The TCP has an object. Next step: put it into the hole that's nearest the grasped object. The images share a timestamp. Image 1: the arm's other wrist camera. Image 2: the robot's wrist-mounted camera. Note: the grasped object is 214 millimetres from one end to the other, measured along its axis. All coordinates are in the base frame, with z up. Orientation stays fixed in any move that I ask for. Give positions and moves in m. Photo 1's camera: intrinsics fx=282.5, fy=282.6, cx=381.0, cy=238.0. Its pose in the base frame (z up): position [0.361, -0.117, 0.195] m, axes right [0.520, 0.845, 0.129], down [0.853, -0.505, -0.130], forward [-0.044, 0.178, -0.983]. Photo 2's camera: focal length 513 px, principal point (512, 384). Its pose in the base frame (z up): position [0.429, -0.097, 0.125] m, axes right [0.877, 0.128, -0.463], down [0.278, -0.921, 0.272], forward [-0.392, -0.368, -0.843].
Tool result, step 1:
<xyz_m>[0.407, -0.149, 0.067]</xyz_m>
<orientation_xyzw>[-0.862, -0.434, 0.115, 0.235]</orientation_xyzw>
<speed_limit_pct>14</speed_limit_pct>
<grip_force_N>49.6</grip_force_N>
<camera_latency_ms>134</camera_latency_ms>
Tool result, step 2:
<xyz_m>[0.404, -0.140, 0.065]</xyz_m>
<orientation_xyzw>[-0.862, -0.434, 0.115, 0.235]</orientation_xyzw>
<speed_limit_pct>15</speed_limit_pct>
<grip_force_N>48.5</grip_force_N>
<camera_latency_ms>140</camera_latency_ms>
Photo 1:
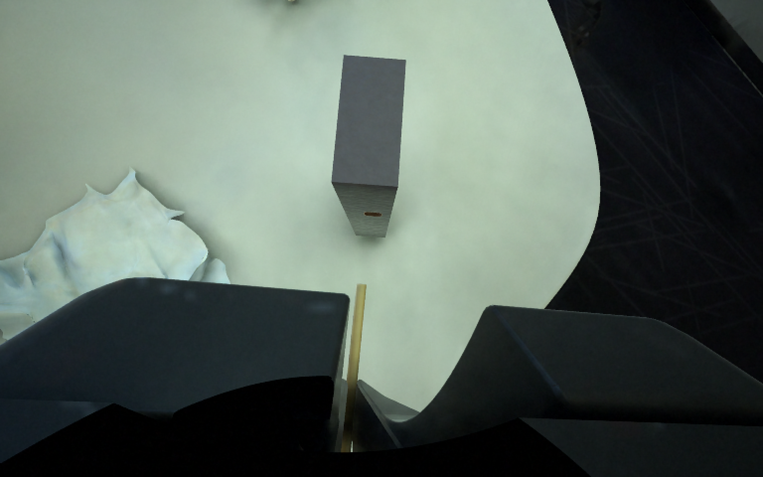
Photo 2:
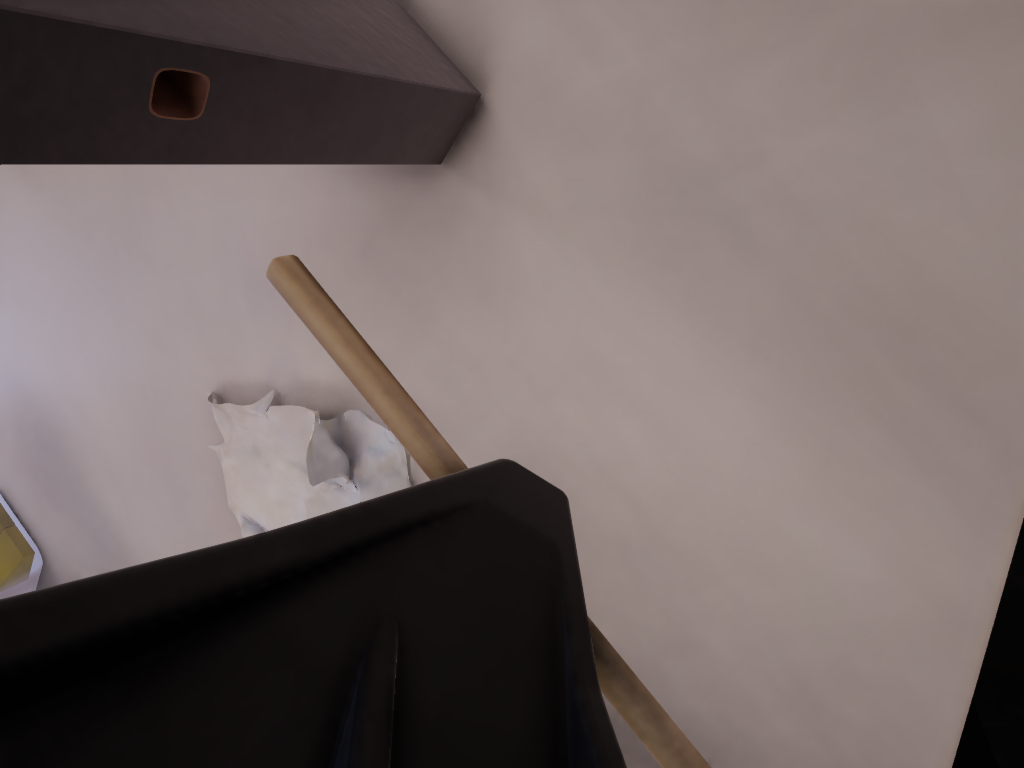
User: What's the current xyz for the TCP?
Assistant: [0.404, -0.140, 0.065]
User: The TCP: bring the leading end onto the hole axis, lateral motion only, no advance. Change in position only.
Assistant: [0.002, 0.002, -0.003]
